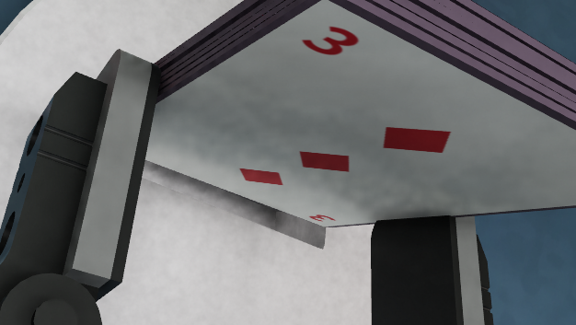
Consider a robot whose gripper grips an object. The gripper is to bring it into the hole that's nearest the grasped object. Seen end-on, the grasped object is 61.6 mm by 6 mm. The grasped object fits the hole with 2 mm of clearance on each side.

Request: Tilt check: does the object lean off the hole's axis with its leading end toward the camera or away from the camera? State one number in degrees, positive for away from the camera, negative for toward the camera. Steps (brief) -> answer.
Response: Leading end at (216, 173)
50 mm back along its center line: (344, 139)
If it were straight, that would be at (326, 158)
The difference has a component of 21.4 px away from the camera
At about 5.48 px/mm, that's 21.4 / 5.48 = 3.9 mm
Its back end leans asin(3.9 / 50) = 4° that way, so its leading end points toward the camera
Final answer: -4
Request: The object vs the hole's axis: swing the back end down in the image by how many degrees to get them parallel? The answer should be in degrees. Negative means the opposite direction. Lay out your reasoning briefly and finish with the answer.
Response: Leading end at (216, 173)
50 mm back along its center line: (344, 139)
If it were straight, that would be at (326, 158)
The difference has a component of 16.8 px up in the image
At about 6.29 px/mm, that's 16.8 / 6.29 = 2.7 mm
Its back end leans asin(2.7 / 50) = 3° that way, so its leading end points down in the image
Final answer: 3
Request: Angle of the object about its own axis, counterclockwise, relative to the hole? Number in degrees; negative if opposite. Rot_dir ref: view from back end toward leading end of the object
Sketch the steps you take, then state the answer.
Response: Across its leading end, its midline runs from (213, 186) to (220, 161)
Matched to the hole, that would run from (212, 186) to (220, 161)
So it's rolled about 2° counterclockwise
Final answer: 2
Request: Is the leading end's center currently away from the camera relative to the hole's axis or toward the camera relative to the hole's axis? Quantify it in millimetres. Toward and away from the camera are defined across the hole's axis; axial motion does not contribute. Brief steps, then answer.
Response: Leading end at (216, 173), hole at (219, 187)
Gap along the axis ≈ 15.8 mm
Pushed straight in, it lands at (194, 176)
Its miss has a component of 23.6 px toward the camera
Scale that way ≈ 3.84 px/mm
Offset = 23.6 / 3.84 = 6.1 mm
Final answer: Toward, 6.1 mm
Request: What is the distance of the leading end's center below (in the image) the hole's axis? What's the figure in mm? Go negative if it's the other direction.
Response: -3.2
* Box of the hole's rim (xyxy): [97, 116, 326, 249]
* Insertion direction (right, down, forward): [-0.39, 0.05, 0.92]
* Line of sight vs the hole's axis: 20°
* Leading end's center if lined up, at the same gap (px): (243, 184)
